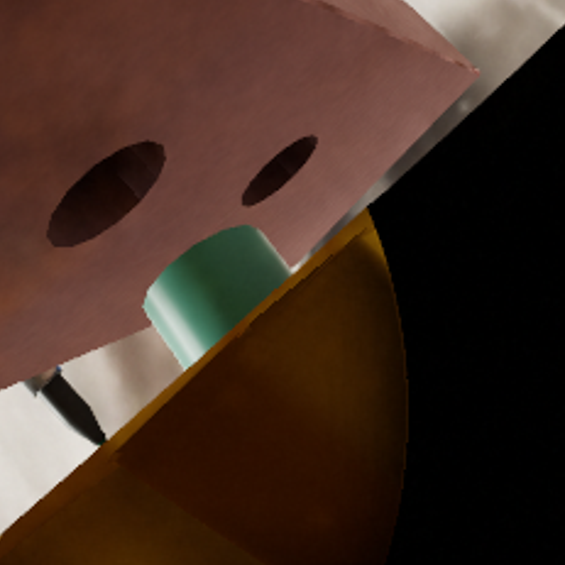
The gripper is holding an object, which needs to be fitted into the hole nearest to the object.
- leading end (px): (202, 271)
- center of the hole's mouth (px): (107, 195)
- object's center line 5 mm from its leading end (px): (227, 307)
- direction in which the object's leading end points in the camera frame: [-0.57, -0.78, 0.26]
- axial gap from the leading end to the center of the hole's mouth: 14.9 mm
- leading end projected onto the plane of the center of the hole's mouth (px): (118, 175)

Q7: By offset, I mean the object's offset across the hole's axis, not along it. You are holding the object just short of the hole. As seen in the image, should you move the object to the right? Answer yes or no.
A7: No

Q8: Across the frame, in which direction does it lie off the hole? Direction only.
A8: right

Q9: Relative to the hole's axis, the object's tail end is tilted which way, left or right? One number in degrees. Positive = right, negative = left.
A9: -5

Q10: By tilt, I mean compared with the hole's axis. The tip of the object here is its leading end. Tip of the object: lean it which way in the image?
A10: Left

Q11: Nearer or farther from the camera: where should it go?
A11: farther

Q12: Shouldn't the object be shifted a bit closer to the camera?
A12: No

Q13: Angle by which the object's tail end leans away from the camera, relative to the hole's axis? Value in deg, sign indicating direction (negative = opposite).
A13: -10
